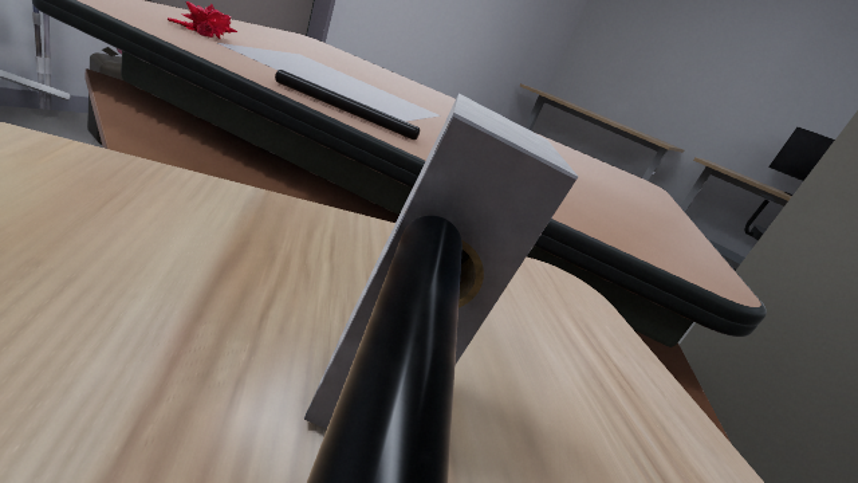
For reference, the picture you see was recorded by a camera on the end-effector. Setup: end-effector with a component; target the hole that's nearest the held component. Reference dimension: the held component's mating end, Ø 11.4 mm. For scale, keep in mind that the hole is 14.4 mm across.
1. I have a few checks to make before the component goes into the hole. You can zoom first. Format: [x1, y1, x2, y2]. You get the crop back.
[320, 100, 580, 360]
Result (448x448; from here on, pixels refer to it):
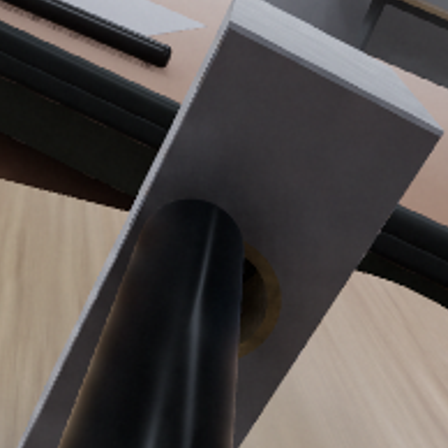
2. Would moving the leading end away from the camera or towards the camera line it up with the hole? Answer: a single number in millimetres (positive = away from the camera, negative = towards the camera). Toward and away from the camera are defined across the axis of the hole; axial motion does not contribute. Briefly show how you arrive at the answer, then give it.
Leading end at [192, 243], hole at [206, 300]
Gap along the axis ≈ 4.2 mm
Pushed straight in, it lands at [195, 228]
Its miss has a component of 68.4 px towards the camera
Scale that way ≈ 7.79 px/mm
Offset = 68.4 / 7.79 = 8.8 mm
Final answer: 8.8
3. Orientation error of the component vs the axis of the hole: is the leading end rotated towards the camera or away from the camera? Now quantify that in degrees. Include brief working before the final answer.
Leading end at [192, 243]
20 mm back along its center line: [171, 340]
If it were straight, that would be at [173, 338]
The difference has a component of 1.7 px away from the camera
At about 10.2 px/mm, that's 1.7 / 10.2 = 0.2 mm
Its tail end leans asin(0.2 / 20) = 1° that way, so its leading end points towards the camera
Final answer: 1° towards
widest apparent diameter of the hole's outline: 121 px
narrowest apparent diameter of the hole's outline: 107 px
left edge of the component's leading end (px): [141, 235]
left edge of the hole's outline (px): [146, 290]
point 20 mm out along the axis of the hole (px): [193, 399]
